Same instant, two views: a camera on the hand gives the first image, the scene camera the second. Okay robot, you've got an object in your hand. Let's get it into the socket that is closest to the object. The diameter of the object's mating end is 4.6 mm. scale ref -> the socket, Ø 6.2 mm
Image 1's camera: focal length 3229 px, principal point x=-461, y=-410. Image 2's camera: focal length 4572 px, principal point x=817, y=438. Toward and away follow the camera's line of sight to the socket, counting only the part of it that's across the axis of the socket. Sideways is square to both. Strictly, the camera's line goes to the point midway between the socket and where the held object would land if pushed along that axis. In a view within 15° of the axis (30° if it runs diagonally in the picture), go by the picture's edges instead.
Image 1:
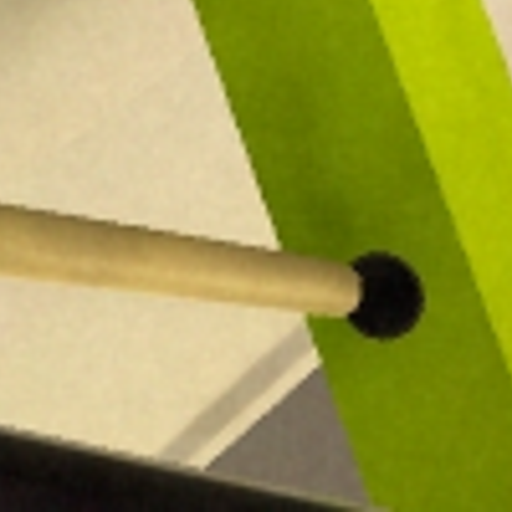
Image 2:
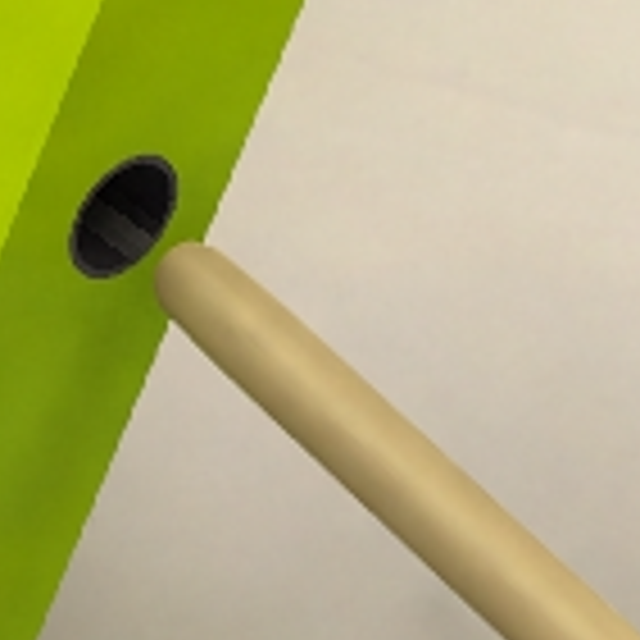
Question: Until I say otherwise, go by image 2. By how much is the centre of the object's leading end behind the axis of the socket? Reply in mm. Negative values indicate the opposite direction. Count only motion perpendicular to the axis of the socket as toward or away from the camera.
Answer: 2.3
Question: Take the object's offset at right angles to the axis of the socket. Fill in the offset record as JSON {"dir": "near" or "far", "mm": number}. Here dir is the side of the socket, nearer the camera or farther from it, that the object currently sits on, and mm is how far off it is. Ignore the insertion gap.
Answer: {"dir": "far", "mm": 2.3}
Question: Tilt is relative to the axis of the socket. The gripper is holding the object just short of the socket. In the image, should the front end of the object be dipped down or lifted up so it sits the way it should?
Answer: down
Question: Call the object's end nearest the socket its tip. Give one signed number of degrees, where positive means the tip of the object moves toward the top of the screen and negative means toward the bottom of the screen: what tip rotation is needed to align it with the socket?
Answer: -6
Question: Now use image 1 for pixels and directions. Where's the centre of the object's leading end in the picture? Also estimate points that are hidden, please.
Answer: x=342, y=289
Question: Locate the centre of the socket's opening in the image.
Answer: x=381, y=295
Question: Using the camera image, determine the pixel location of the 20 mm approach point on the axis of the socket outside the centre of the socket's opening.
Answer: x=298, y=309
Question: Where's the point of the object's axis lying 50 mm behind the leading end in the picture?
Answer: x=87, y=252
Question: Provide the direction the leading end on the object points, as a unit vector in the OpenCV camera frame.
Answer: [0.56, 0.23, 0.80]
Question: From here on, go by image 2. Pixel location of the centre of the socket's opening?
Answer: x=124, y=216
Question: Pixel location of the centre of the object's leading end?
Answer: x=177, y=267
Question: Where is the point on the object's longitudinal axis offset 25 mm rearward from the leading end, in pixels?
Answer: x=494, y=564
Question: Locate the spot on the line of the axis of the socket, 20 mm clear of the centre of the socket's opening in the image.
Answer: x=392, y=416
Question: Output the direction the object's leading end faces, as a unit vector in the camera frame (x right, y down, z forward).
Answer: [-0.68, -0.59, 0.44]
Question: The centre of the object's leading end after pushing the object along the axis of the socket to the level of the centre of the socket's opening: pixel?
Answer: x=140, y=240
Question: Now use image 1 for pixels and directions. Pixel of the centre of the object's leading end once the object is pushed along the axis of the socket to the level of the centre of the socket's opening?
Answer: x=353, y=287
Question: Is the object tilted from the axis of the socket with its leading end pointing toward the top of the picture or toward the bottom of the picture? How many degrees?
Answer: down, 6°
